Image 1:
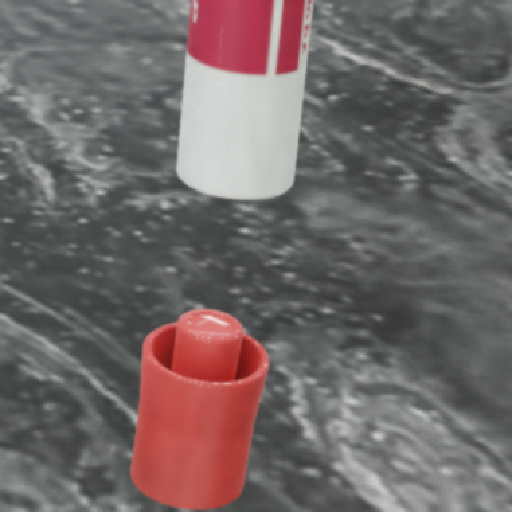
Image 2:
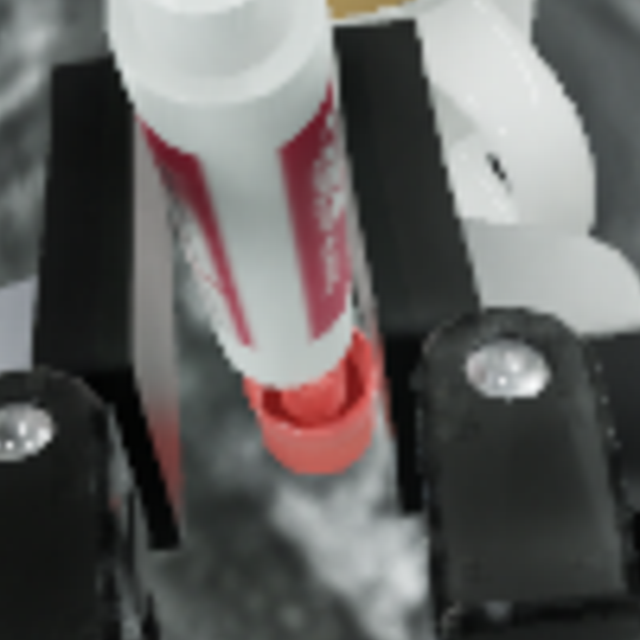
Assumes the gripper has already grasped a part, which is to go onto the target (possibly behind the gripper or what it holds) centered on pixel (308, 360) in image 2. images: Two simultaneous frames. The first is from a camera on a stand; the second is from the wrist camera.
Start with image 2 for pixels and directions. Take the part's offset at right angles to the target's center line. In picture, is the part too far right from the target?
No
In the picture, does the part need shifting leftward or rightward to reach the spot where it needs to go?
It needs shifting rightward.
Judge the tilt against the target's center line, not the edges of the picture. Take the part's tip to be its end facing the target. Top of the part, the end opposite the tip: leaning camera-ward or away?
Camera-ward
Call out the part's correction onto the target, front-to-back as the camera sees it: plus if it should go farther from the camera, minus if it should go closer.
+2.9 mm
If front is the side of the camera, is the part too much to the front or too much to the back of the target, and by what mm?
Too much to the front, 2.9 mm.
